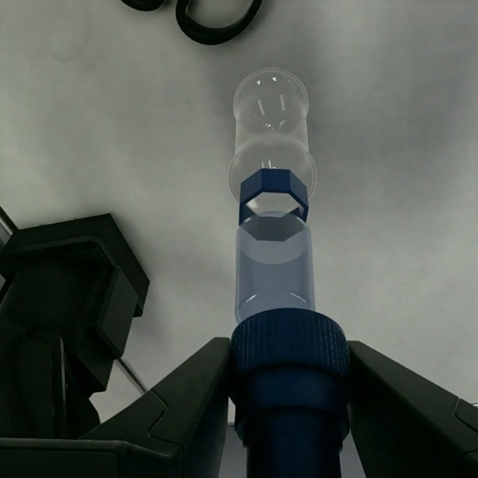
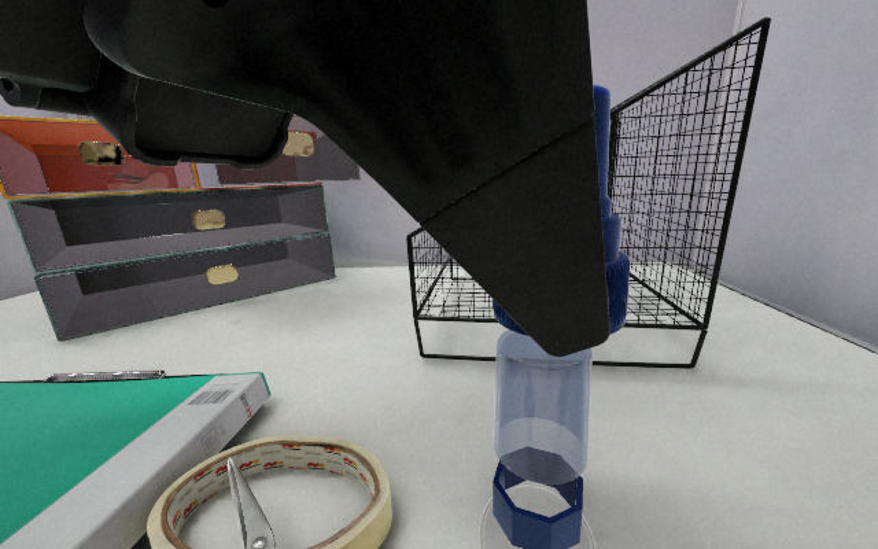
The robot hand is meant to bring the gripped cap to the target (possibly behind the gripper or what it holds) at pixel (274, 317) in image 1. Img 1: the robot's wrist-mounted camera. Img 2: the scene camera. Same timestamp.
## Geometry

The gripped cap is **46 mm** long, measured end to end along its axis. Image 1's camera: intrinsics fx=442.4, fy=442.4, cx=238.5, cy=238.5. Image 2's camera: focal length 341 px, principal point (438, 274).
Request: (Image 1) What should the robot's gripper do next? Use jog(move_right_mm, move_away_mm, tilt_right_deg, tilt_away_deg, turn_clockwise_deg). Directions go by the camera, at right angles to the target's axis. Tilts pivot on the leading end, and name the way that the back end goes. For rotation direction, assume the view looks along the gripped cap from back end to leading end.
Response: jog(-2.9, -2.6, 0, 1, 0)
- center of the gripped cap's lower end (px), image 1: (287, 343)
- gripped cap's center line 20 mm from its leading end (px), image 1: (291, 423)
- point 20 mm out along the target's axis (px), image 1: (276, 392)
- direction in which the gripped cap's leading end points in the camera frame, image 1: [0.04, -0.67, 0.74]
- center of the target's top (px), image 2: (542, 342)
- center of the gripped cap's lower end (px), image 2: (555, 314)
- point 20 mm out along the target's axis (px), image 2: (546, 255)
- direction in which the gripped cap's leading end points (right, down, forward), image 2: [0.07, 0.96, 0.26]
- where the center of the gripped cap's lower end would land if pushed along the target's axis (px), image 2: (554, 337)
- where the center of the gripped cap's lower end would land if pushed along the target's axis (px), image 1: (286, 323)
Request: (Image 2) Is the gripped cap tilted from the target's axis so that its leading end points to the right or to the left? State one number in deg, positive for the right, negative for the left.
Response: 1
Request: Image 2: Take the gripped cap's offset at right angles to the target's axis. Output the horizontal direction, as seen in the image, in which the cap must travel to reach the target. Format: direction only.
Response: left
